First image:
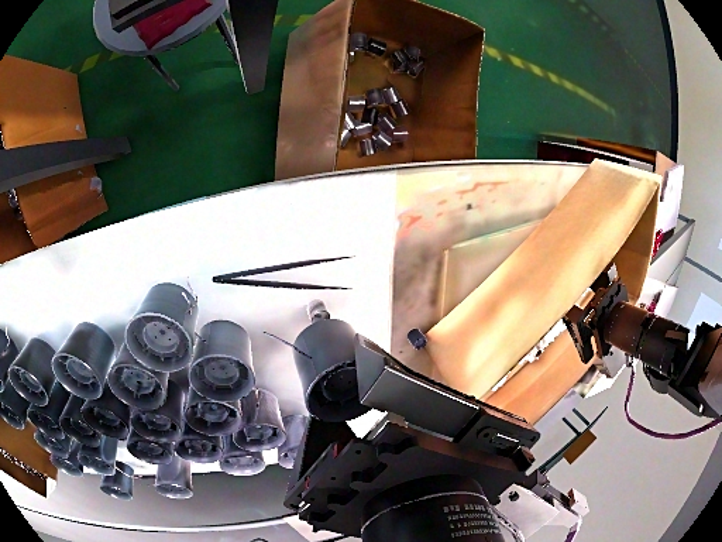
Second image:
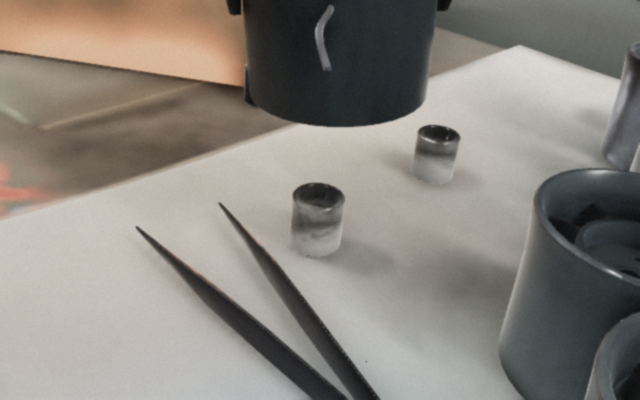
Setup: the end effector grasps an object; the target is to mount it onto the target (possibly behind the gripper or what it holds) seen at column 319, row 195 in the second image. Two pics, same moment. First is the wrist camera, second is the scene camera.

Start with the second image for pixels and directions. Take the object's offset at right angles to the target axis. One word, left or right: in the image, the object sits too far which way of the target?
right
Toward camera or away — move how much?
5 mm away from the camera.
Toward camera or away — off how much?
5 mm toward the camera.
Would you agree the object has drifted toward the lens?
Yes
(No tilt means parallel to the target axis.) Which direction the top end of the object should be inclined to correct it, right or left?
It should be inclined to the right.
